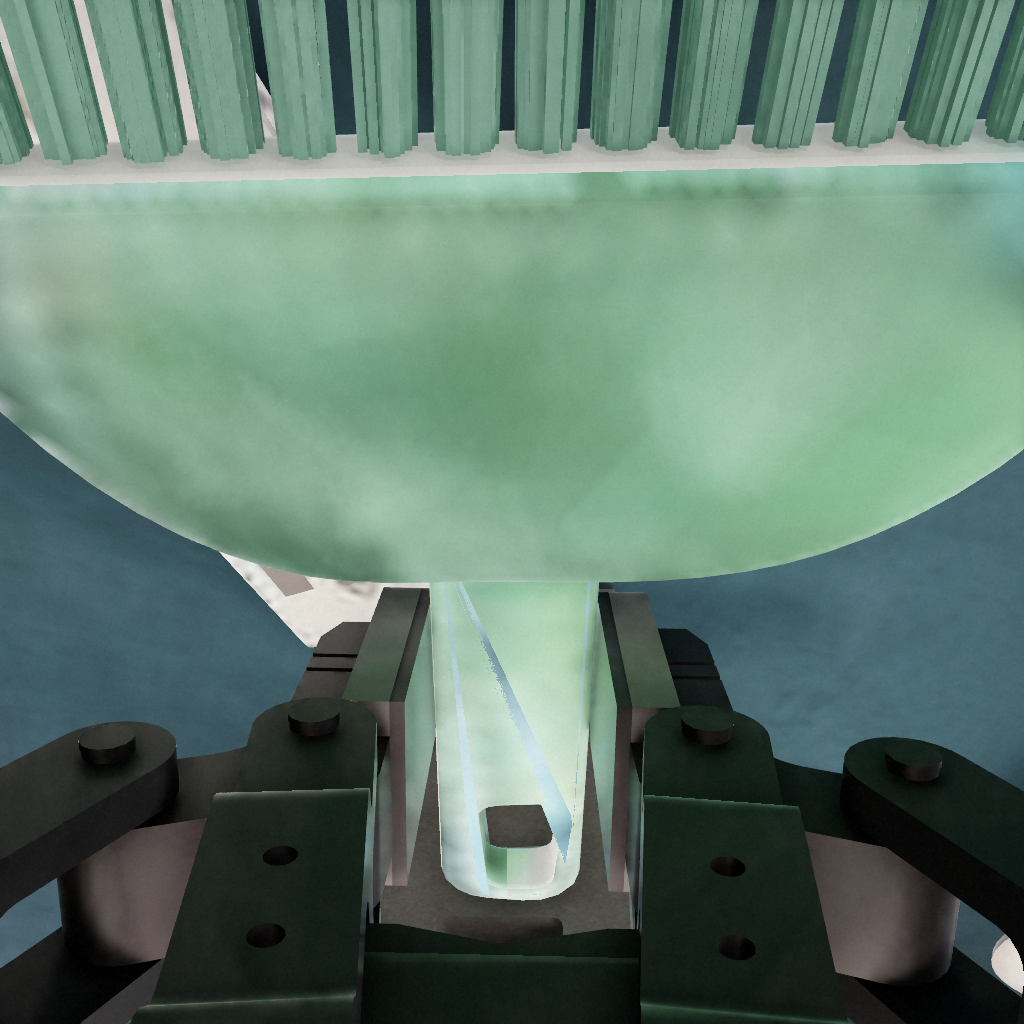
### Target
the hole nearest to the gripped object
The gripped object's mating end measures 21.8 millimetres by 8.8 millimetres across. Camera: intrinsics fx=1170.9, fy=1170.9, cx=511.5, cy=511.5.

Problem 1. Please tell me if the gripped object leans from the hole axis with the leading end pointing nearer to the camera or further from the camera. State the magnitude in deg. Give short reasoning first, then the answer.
If it were straight, the gripped object would be seen about 28° from end-on
It's seen about 31° from end-on
Its tail end leans 31 - 28 = 3° further from the camera, so its leading end points nearer to the camera
Final answer: nearer, 3°
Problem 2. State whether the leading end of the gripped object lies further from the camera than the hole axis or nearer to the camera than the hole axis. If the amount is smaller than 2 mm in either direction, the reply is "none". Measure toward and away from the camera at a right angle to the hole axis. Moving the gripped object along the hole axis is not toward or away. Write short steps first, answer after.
Leading end at (512, 879), hole at (498, 943)
Gap along the axis ≈ 19.9 mm
Pushed straight in, it lands at (514, 934)
Its miss has a component of 7.5 px further from the camera
Scale that way ≈ 5.45 px/mm
Offset = 7.5 / 5.45 = 1.4 mm
Final answer: none
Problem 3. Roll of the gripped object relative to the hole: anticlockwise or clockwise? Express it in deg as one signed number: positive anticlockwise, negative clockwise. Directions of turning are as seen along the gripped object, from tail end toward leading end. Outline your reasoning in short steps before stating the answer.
Across its leading end, its midline runs from (470, 878) to (554, 879)
Matched to the hole, that would run from (470, 878) to (554, 880)
So it's rolled about 1° anticlockwise
Final answer: 1
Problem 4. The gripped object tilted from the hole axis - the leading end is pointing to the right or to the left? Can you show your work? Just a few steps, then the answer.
Leading end at (512, 879)
50 mm back along its center line: (516, 680)
If it were straight, that would be at (504, 696)
The difference has a component of 12.5 px to the right
At about 7.38 px/mm, that's 12.5 / 7.38 = 1.7 mm
Its tail end leans asin(1.7 / 50) = 2° that way, so its leading end points to the left
Final answer: left
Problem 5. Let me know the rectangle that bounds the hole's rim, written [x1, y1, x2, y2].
[431, 916, 563, 971]
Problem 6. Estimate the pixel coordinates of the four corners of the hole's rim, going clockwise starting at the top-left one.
(435, 916), (562, 917), (563, 971), (431, 969)
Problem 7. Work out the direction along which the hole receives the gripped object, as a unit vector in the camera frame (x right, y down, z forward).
[0.02, 0.71, 0.70]
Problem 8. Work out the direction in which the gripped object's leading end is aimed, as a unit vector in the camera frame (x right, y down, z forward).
[-0.01, 0.75, 0.66]
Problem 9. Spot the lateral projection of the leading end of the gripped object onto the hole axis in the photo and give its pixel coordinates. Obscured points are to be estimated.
(494, 888)
